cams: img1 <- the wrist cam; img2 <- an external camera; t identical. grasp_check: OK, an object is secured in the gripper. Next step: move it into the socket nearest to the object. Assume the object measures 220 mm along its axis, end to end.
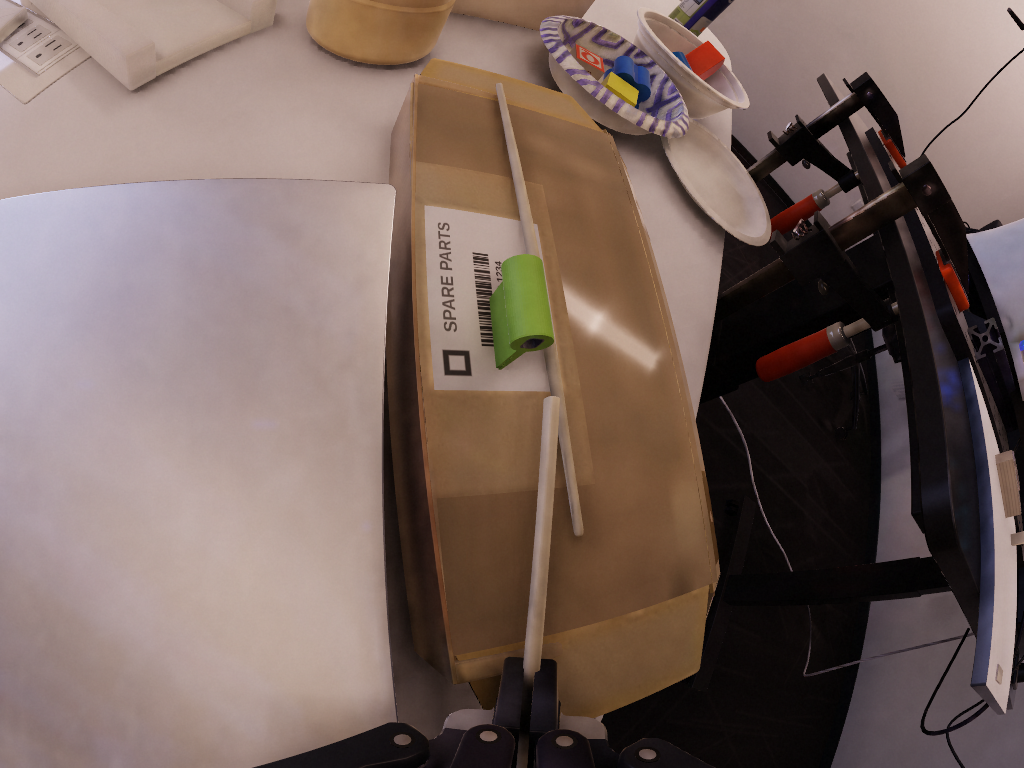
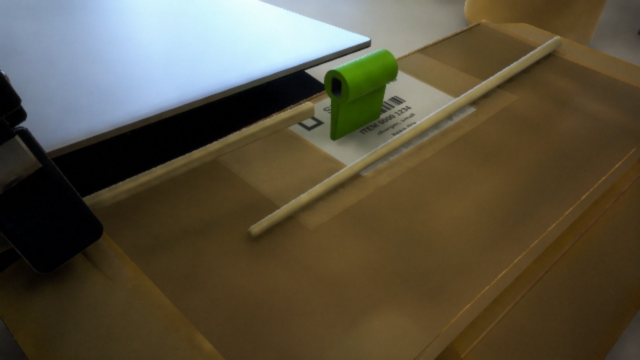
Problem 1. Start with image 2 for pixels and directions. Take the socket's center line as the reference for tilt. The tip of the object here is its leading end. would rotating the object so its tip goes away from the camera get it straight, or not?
yes

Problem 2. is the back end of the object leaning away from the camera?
yes

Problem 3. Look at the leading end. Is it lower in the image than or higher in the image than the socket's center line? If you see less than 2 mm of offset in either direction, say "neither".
Lower

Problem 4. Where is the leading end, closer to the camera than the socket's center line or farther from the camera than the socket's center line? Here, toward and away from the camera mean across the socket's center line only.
Closer

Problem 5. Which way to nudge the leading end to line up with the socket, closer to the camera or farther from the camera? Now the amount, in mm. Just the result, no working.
Farther, 3.2 mm
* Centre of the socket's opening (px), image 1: (532, 343)
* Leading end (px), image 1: (551, 397)
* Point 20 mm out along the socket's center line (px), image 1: (540, 407)
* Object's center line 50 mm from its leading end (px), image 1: (541, 566)
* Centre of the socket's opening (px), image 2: (336, 87)
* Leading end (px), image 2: (312, 108)
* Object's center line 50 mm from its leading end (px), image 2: (184, 162)
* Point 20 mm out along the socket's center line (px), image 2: (297, 104)
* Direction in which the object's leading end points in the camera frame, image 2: [0.82, -0.40, 0.41]
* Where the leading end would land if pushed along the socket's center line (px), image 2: (345, 93)
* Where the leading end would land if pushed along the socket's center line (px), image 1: (544, 345)

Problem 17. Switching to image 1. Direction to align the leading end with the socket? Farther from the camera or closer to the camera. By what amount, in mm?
Closer, 2.9 mm

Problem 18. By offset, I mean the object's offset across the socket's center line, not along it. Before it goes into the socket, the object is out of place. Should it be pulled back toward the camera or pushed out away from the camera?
Pulled back

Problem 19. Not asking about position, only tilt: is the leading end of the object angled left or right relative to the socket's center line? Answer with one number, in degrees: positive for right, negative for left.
10
